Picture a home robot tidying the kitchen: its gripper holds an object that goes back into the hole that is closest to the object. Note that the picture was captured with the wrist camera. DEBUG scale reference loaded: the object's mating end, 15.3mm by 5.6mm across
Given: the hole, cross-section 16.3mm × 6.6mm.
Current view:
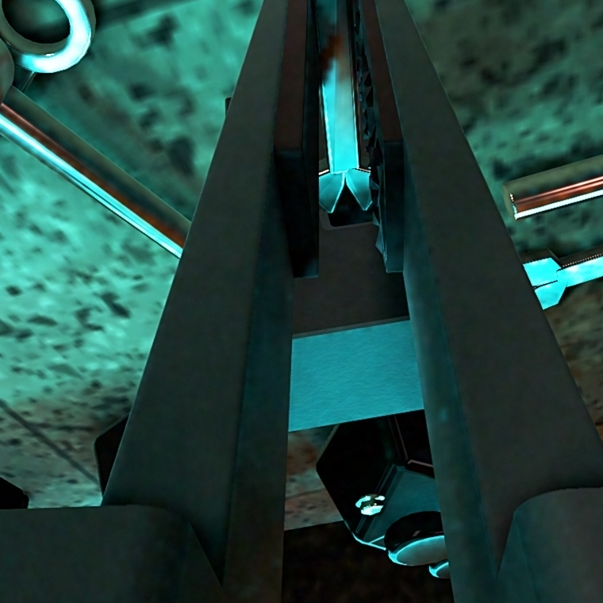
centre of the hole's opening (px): (364, 212)
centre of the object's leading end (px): (347, 206)
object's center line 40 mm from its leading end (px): (334, 43)
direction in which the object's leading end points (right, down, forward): [0.10, 0.74, 0.67]
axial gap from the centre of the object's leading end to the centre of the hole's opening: 0.6 mm
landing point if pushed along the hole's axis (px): (347, 208)
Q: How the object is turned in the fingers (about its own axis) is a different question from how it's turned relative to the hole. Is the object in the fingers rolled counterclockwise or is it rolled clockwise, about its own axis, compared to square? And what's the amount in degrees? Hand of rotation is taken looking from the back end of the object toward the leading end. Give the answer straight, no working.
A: 0°
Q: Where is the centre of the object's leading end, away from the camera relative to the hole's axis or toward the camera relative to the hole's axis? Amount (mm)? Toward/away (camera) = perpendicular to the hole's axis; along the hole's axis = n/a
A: away, 1.6 mm
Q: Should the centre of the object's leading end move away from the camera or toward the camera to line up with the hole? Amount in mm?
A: toward, 1.6 mm
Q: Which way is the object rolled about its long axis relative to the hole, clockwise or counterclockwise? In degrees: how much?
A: clockwise, 7°
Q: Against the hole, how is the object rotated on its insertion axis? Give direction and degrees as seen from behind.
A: Clockwise 7°
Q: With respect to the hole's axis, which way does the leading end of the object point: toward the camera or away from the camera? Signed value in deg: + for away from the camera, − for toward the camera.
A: 1
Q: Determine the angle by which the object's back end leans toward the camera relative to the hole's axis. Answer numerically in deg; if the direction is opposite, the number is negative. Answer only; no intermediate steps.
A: 1
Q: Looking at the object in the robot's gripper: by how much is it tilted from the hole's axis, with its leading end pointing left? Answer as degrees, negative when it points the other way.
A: 0
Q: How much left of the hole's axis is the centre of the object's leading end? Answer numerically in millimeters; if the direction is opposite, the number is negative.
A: 3.8
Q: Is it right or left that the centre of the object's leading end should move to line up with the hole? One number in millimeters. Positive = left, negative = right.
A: -3.8
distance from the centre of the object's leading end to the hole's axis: 4.1 mm
